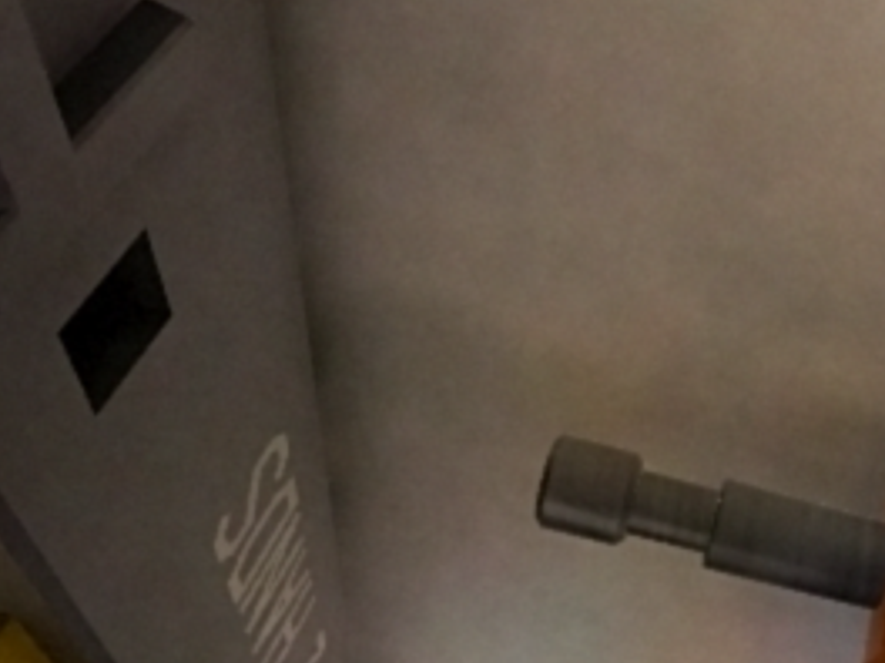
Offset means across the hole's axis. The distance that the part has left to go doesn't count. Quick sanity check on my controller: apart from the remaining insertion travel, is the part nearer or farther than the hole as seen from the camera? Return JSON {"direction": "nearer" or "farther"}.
{"direction": "farther"}
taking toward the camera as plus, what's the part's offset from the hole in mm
-7 mm
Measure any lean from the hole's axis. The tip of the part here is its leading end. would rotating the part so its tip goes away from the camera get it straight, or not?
no
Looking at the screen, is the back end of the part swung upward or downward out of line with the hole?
upward
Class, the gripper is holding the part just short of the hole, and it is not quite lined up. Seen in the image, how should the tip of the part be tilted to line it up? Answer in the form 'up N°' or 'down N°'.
up 5.5°
